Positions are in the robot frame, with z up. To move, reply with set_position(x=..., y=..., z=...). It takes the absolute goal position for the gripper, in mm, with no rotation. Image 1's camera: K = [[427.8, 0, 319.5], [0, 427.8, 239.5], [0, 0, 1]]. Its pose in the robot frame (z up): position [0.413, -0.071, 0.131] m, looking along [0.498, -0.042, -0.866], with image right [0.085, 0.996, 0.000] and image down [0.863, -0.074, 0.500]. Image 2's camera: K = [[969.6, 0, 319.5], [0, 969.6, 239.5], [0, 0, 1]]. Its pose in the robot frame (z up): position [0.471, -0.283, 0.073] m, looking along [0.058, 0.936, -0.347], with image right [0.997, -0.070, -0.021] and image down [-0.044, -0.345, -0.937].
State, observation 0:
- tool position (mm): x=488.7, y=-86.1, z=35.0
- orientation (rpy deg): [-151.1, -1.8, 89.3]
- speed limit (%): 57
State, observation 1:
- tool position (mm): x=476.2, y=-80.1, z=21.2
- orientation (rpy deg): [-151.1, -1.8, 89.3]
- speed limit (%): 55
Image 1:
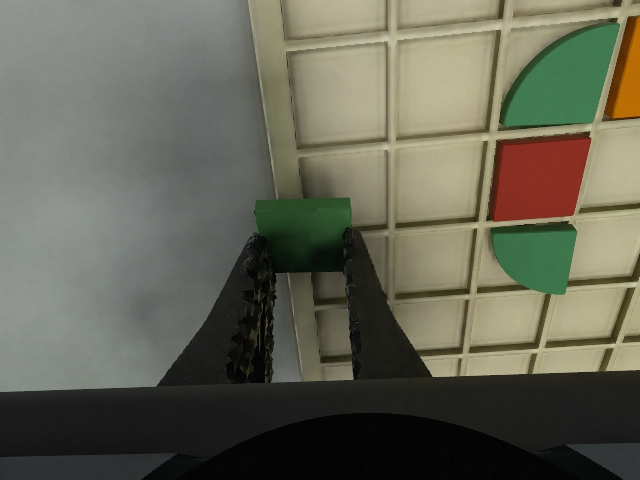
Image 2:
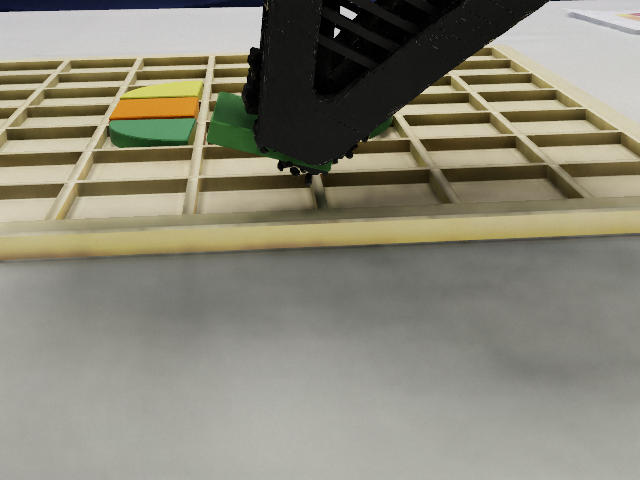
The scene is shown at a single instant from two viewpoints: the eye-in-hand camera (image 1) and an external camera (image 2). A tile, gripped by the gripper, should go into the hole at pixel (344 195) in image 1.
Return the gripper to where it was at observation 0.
set_position(x=488.7, y=-86.1, z=35.0)
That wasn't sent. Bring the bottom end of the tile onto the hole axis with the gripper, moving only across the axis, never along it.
set_position(x=472.4, y=-67.9, z=21.2)
